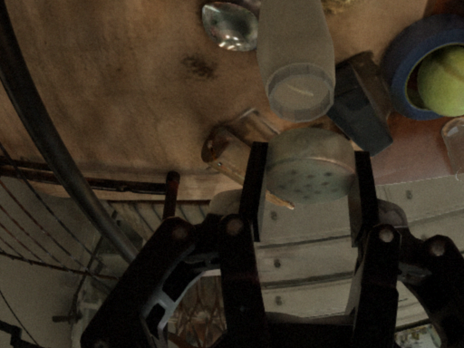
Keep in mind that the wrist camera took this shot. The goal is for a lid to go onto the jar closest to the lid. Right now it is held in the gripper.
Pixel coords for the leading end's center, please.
(309,154)
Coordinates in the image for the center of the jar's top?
(301,100)
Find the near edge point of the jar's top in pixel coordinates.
(298,74)
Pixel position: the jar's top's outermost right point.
(334,96)
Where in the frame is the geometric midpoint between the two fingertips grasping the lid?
(309,159)
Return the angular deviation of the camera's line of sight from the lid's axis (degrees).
54
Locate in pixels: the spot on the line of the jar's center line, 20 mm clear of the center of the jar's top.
(305,128)
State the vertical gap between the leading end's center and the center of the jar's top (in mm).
36.5
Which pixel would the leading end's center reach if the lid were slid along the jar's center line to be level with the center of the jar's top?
(302,100)
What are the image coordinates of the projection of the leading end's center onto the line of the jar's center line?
(309,154)
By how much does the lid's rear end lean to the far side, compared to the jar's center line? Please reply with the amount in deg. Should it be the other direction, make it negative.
1
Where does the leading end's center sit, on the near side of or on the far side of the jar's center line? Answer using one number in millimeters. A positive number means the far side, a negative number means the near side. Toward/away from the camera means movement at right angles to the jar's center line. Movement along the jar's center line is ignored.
-0.1
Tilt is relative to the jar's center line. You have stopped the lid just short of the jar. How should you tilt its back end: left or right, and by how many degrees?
Right, 7°
